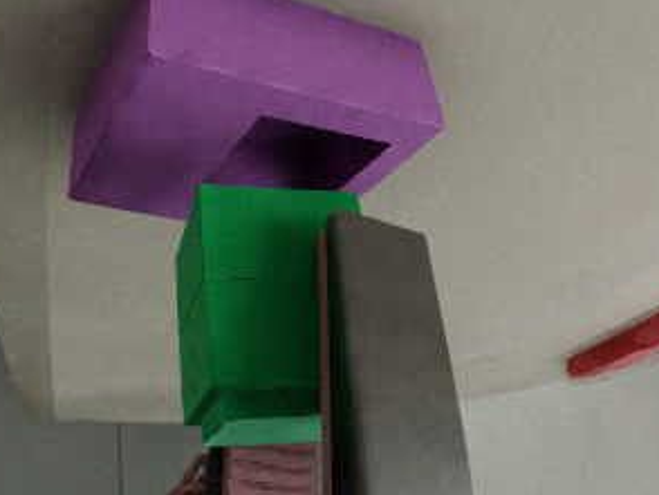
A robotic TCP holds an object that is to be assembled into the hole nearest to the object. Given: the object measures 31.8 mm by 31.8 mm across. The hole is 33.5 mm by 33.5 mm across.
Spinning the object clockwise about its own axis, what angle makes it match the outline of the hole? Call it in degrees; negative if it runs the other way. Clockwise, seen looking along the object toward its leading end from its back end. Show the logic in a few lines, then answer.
Across its leading end, its midline runs from [185, 225] to [332, 230]
Matched to the hole, that would run from [190, 216] to [325, 238]
So it's rolled about 13° counterclockwise
Final answer: 13
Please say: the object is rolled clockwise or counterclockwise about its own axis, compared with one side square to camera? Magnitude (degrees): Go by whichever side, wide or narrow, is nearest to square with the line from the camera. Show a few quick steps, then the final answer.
Across its leading end, its midline runs from [185, 225] to [332, 230]
Square to the camera, that would run from [185, 236] to [336, 219]
So it's rolled about 17° clockwise
Final answer: Clockwise, 17 degrees
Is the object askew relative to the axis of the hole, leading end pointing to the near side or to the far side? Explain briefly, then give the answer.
If it were straight, the object would be seen about 65° from end-on
It's seen about 61° from end-on
Its back end leans 65 - 61 = 4° to the near side, so its leading end points to the far side
Final answer: Far side
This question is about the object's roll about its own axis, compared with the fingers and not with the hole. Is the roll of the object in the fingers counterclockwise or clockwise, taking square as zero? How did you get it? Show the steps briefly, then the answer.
Across its leading end, its midline runs from [185, 225] to [332, 230]
Square in the fingers, that would run from [190, 216] to [324, 239]
So it's rolled about 14° counterclockwise
Final answer: Counterclockwise
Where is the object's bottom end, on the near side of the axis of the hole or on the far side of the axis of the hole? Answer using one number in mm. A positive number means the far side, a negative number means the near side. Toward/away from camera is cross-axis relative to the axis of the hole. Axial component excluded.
-5.2
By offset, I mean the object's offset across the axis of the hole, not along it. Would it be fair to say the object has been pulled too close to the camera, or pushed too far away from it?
pulled
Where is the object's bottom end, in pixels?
[260, 228]
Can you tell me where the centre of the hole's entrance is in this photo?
[292, 168]
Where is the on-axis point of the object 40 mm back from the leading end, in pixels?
[284, 414]
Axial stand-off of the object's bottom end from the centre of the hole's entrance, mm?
16.8 mm
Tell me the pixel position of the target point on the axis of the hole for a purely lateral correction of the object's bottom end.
[300, 234]
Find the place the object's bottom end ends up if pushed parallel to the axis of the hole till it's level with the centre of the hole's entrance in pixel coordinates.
[254, 161]
